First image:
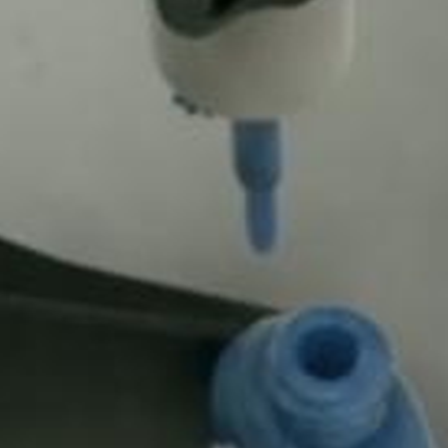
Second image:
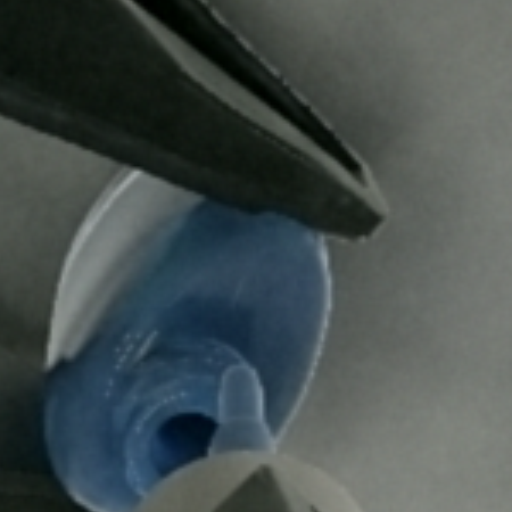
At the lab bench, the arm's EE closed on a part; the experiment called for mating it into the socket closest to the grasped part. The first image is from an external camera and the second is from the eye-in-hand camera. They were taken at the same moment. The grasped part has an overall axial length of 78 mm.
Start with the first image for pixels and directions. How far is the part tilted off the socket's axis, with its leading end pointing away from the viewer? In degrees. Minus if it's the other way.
0.5
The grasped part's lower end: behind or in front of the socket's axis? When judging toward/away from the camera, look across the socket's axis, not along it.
Behind
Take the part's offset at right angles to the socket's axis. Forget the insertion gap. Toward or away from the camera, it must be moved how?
Toward the camera
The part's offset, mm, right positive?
-6.2 mm
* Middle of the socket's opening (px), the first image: (328, 352)
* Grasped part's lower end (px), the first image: (263, 250)
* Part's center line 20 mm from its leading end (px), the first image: (257, 135)
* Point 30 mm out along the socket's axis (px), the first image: (330, 187)
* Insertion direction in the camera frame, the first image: [-0.14, 0.47, 0.87]
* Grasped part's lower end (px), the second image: (239, 374)
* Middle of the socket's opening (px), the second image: (190, 450)
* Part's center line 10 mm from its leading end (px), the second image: (241, 423)
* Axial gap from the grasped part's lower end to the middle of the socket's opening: 6.9 mm
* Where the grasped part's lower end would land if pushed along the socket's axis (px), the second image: (237, 342)
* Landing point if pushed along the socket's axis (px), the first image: (264, 285)
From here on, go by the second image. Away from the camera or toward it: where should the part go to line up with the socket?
Away from it
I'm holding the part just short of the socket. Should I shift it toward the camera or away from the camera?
I should shift it away from the camera.
